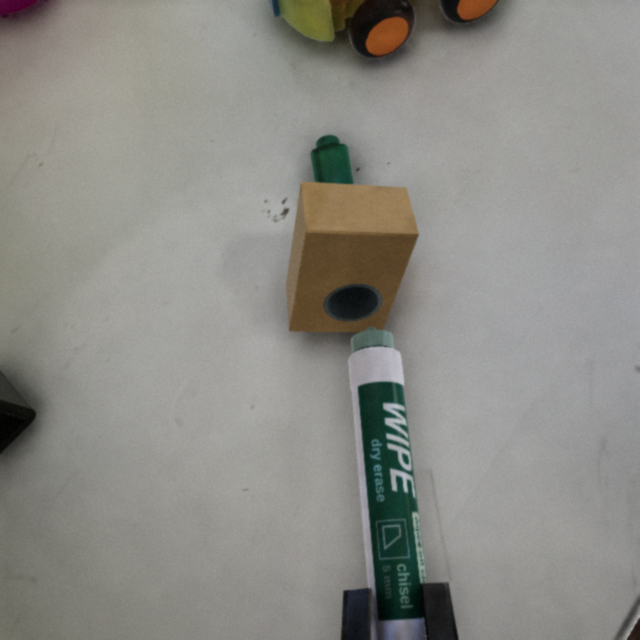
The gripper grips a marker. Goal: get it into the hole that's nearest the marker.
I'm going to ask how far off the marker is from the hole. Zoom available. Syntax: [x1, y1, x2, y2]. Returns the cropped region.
[190, 220, 460, 490]
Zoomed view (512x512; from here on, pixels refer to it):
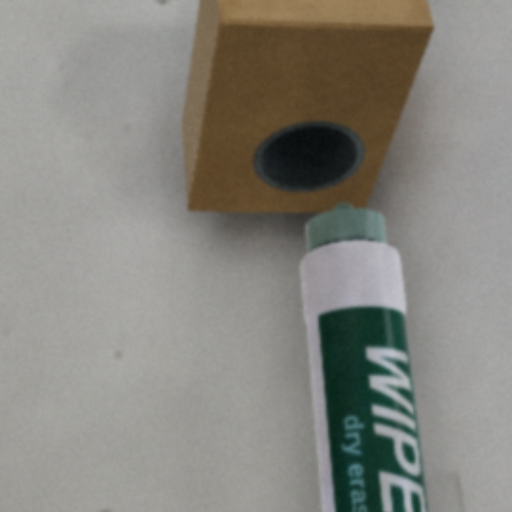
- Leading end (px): (342, 203)
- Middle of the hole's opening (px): (309, 158)
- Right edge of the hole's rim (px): (357, 150)
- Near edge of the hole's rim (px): (303, 127)
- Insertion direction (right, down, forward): [-0.09, -0.79, 0.60]
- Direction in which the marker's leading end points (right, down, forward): [-0.06, -0.91, 0.42]
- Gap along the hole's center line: 11 mm
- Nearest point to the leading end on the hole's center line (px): (316, 206)
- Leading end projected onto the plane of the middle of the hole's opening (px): (334, 154)

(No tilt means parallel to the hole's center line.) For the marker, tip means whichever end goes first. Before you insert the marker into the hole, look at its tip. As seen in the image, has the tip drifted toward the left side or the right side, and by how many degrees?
The right side, 3.5 degrees

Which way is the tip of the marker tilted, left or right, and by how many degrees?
Right, 3.5 degrees

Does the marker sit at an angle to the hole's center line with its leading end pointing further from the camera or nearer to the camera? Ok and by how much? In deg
Nearer, 11.9°

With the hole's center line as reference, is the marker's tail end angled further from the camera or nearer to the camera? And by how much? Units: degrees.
Further, 11.9°

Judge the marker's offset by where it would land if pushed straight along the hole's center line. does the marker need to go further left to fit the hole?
yes

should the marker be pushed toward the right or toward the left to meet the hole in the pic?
toward the left
